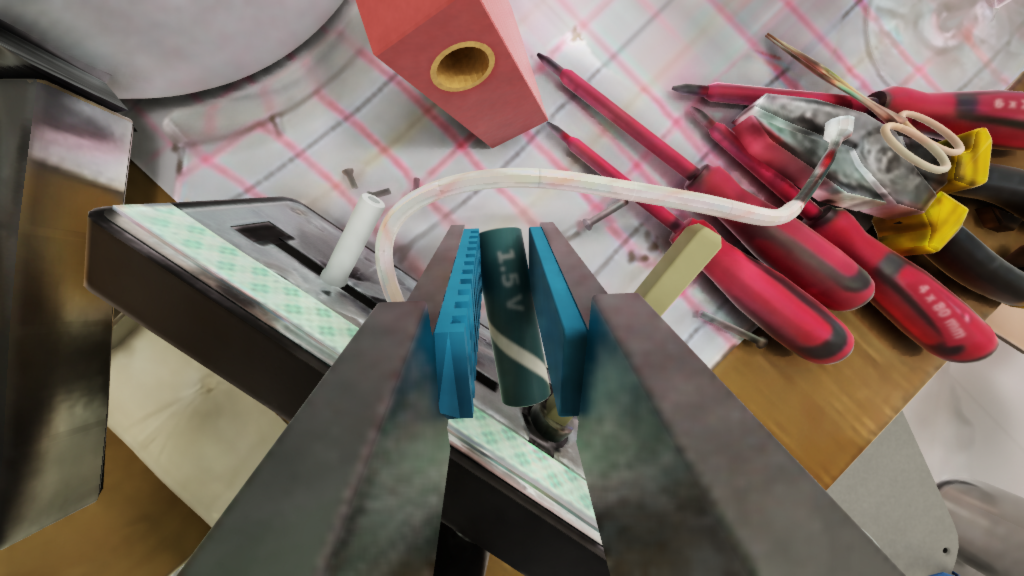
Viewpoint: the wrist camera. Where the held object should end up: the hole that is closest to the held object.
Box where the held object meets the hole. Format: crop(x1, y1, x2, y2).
crop(60, 6, 630, 576)
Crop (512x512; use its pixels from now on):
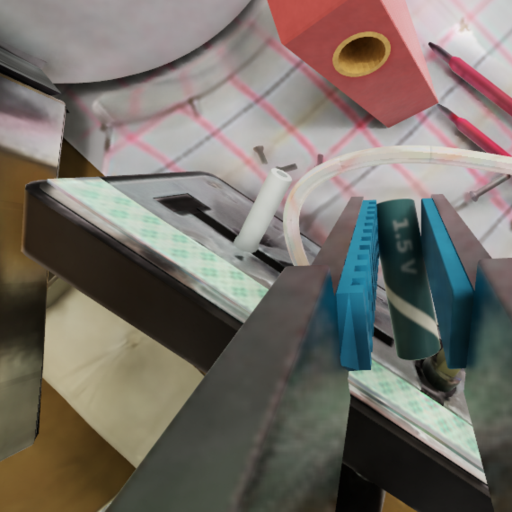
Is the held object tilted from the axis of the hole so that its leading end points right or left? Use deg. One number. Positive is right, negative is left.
8
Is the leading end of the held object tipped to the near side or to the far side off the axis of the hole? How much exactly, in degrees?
Far side, 1 degree
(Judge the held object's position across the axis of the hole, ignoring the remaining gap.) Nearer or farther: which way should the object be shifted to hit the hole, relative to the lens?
Nearer
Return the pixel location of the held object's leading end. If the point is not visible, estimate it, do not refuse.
(392, 203)
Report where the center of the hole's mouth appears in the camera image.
(362, 56)
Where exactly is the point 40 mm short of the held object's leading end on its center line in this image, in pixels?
(415, 331)
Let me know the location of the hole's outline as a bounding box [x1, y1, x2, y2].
[338, 36, 385, 73]
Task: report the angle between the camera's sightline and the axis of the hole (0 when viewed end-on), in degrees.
55 degrees
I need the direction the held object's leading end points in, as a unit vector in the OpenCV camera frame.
[-0.18, -0.98, 0.01]
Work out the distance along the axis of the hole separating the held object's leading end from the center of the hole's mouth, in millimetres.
44.5 mm
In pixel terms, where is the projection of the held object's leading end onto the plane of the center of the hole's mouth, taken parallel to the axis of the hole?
(347, 65)
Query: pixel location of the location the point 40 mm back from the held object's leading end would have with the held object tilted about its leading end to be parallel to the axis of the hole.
(433, 326)
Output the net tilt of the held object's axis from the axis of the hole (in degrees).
8 degrees
